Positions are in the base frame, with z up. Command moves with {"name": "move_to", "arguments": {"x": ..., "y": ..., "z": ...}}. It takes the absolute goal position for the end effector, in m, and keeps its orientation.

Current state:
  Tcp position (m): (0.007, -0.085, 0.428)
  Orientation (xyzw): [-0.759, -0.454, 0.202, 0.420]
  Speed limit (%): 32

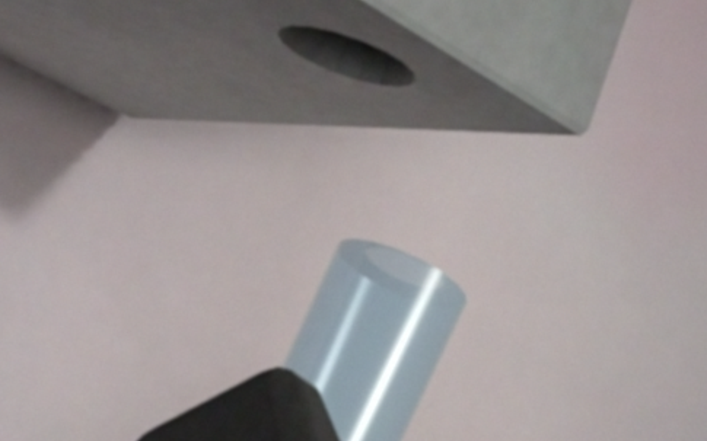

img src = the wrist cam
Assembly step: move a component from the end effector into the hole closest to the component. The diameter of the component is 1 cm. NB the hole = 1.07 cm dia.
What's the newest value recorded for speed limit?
32%
